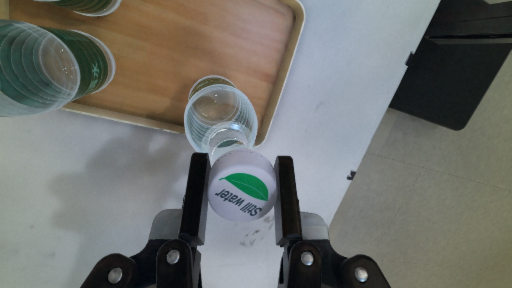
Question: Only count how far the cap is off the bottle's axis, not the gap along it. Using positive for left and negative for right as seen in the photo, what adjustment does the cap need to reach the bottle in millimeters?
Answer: +2.3 mm
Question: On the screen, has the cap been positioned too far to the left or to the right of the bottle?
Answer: It has been positioned too far to the right.
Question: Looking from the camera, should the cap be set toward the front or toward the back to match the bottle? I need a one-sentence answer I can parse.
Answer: It should be set toward the front.
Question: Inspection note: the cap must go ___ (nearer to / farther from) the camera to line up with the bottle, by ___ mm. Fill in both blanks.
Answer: Nearer to, 1.7 mm
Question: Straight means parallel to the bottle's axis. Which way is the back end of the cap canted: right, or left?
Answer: It's canted left.
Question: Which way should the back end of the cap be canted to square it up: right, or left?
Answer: It should be canted right.
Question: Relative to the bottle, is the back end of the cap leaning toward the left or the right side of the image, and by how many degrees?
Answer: Toward the left side, 9 degrees
